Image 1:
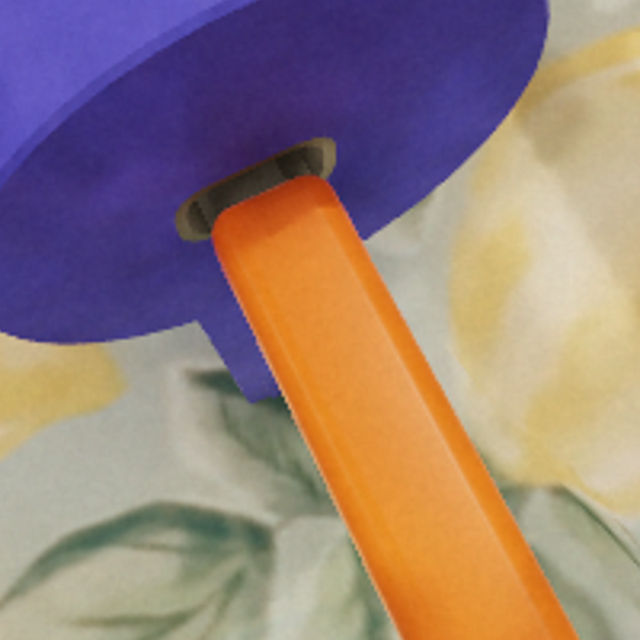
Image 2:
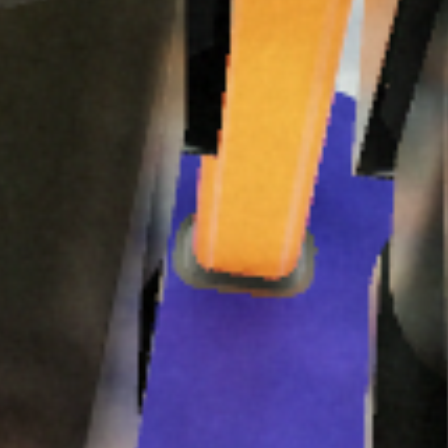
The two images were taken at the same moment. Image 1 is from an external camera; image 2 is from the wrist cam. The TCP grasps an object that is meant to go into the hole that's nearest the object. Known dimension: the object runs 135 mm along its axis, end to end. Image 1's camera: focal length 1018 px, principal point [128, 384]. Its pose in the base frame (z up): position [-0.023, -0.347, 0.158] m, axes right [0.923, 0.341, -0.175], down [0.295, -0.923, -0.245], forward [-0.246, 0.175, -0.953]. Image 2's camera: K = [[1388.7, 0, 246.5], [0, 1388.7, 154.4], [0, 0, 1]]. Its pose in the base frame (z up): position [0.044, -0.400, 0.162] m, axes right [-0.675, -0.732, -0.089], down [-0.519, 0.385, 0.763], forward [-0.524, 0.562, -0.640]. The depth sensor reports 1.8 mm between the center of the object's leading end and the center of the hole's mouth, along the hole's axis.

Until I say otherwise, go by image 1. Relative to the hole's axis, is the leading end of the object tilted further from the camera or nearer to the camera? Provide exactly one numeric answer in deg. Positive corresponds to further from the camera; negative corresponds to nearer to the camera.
5
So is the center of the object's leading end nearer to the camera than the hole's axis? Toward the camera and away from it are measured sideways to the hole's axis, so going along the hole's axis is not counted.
Yes
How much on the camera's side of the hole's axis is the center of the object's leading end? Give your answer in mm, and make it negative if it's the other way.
1.5
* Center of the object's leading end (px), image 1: [263, 202]
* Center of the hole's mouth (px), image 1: [255, 192]
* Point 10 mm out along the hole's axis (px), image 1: [305, 289]
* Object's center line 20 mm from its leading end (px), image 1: [366, 404]
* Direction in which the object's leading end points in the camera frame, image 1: [-0.36, -0.86, 0.37]
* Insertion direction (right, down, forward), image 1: [-0.38, -0.88, 0.30]
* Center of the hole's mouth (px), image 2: [245, 252]
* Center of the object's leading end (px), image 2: [245, 254]
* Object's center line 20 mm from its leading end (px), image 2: [261, 145]
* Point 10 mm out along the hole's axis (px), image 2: [252, 195]
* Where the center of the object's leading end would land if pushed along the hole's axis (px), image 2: [244, 264]
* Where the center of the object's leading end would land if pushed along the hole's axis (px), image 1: [254, 184]
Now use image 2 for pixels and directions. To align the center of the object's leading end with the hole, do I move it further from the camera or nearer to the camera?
Further
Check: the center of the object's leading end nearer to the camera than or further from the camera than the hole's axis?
Nearer
